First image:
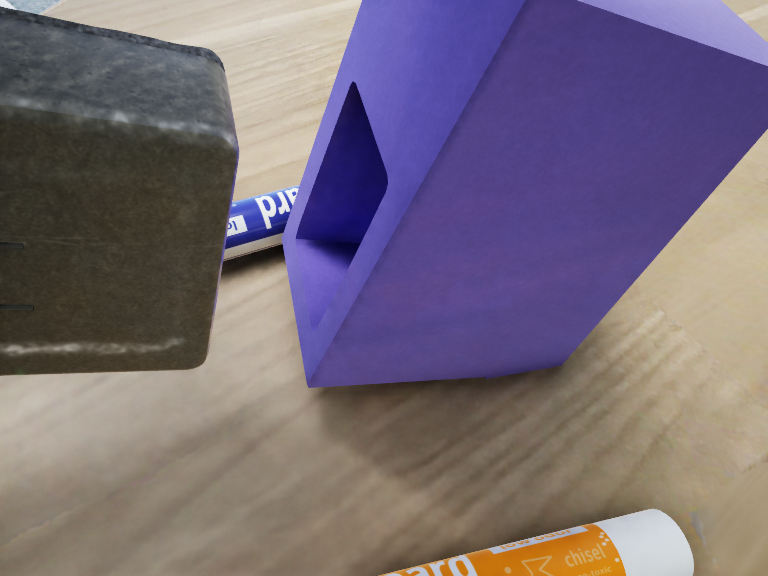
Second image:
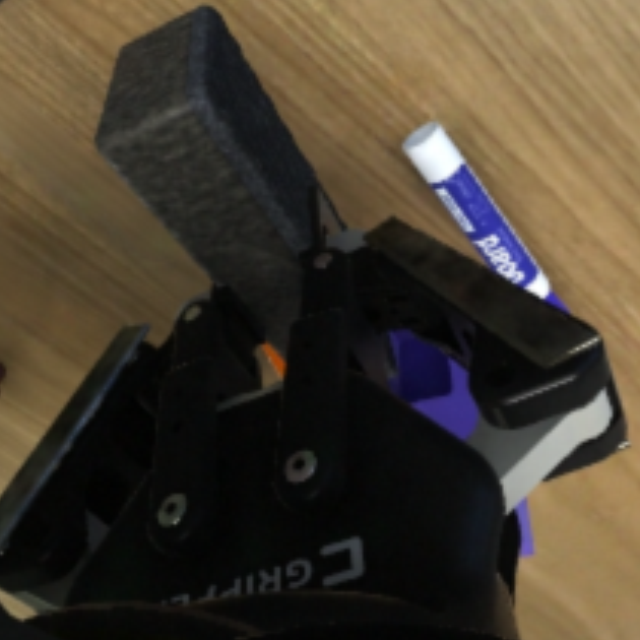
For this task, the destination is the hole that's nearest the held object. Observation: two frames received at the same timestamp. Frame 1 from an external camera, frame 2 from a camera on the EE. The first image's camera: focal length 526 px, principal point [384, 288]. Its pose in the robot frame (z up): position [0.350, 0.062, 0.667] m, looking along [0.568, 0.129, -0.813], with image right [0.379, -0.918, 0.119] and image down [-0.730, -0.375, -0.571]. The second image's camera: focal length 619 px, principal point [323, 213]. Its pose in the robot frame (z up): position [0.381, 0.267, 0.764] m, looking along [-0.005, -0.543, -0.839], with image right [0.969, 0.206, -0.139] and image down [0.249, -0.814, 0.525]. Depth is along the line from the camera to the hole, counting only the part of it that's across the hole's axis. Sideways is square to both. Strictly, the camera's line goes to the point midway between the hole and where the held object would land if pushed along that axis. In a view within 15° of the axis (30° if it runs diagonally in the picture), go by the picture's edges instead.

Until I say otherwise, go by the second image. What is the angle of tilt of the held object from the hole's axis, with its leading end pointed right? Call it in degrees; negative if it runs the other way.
-1.3
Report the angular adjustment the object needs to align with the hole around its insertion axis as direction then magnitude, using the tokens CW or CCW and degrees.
CW 9.9
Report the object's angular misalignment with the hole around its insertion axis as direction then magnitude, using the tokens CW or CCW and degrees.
CCW 9.9
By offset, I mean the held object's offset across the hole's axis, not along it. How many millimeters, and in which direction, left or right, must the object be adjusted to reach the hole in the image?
16.3 mm, right
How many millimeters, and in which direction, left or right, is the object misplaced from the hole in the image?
16.3 mm, left
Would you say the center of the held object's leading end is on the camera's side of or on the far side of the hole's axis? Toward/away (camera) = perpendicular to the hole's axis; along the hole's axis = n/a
Camera's side
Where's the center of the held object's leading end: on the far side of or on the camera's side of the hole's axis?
Camera's side
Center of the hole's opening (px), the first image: [331, 217]
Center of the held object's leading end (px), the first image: [216, 221]
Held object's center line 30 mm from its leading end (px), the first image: [18, 205]
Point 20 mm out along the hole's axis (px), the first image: [243, 209]
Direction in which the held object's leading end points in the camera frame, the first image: [0.91, 0.03, 0.41]
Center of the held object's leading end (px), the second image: [350, 335]
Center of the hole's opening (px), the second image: [407, 342]
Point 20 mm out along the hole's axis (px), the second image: [389, 315]
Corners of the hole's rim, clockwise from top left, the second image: [368, 299], [439, 281], [453, 394], [371, 410]
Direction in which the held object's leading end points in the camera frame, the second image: [0.41, 0.66, 0.63]
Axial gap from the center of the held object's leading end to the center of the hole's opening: 27.6 mm
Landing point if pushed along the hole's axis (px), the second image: [377, 370]
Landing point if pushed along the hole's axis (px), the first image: [357, 231]
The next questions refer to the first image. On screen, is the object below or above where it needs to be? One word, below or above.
below
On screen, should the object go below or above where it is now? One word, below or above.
above
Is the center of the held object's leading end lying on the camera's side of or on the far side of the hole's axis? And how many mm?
Camera's side, 16.3 mm
